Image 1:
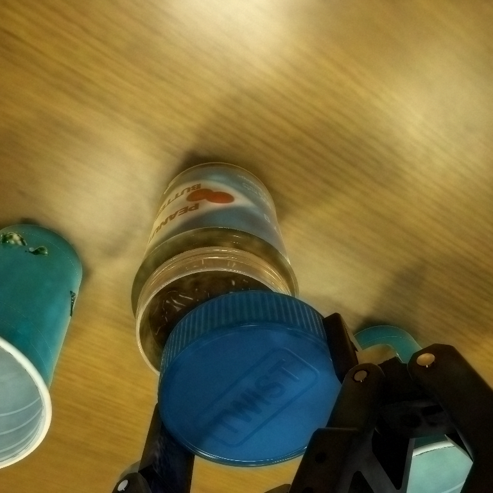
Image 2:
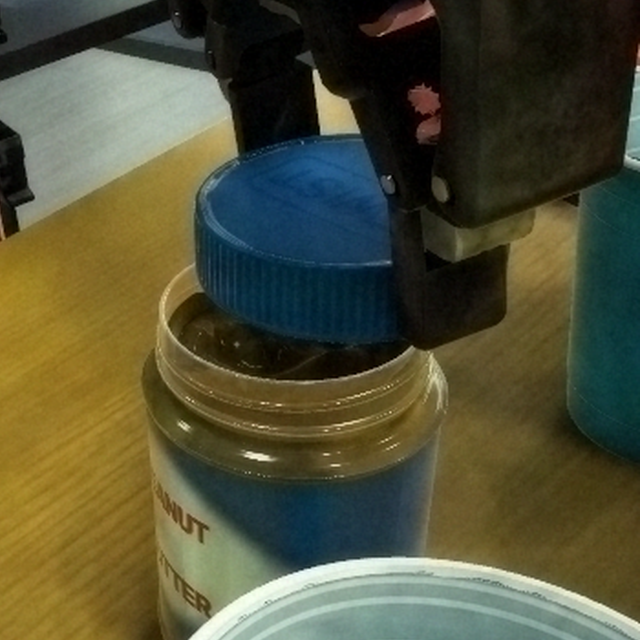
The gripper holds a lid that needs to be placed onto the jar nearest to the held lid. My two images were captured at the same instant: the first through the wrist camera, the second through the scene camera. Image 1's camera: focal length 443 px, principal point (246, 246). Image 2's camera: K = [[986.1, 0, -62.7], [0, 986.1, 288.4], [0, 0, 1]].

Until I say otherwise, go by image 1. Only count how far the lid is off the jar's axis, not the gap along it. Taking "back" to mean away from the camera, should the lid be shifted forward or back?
forward
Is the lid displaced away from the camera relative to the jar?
Yes
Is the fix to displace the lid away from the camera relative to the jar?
No
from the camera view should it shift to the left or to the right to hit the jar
to the left
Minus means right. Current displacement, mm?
-13.8 mm
